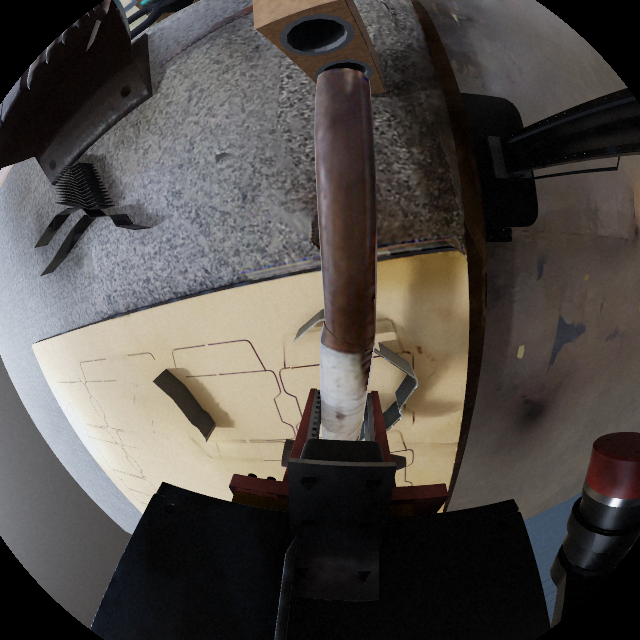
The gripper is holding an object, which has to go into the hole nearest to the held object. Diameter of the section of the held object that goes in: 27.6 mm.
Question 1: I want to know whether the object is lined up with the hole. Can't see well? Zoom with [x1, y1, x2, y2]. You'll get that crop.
[200, 0, 520, 320]
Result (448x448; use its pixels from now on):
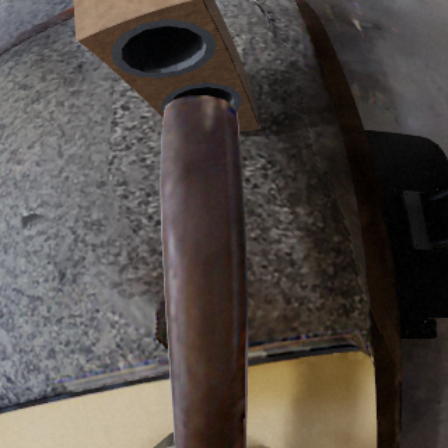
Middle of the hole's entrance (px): (163,51)
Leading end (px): (200,112)
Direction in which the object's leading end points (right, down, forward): [-0.01, -0.94, -0.34]
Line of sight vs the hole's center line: 49°
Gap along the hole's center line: 25.2 mm
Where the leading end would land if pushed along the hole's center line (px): (190,63)

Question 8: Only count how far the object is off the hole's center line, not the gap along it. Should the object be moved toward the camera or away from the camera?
toward the camera

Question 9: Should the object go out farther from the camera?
No

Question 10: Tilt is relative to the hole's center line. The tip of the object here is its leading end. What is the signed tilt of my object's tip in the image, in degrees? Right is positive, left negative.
6°

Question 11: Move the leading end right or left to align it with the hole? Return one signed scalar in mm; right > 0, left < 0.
-8.5

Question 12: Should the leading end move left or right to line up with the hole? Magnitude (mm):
Left, 8.5 mm
